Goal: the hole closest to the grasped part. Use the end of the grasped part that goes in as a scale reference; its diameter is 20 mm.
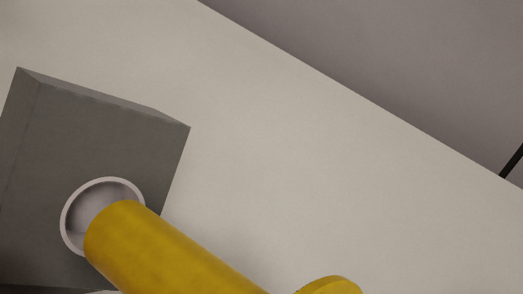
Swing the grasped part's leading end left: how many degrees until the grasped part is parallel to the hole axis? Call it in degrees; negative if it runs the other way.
-11
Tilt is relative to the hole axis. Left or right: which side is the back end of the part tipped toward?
Right
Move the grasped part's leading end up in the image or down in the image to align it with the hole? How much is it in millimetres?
up, 1.0 mm
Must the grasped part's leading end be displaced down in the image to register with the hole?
no
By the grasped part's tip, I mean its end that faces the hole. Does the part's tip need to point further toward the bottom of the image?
Yes
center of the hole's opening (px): (104, 218)
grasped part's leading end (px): (116, 233)
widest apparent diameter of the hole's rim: 81 px
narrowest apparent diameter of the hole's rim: 67 px
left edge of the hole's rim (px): (65, 228)
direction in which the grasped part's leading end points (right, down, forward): [-0.71, -0.33, 0.62]
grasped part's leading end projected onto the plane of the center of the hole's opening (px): (105, 221)
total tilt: 13 deg
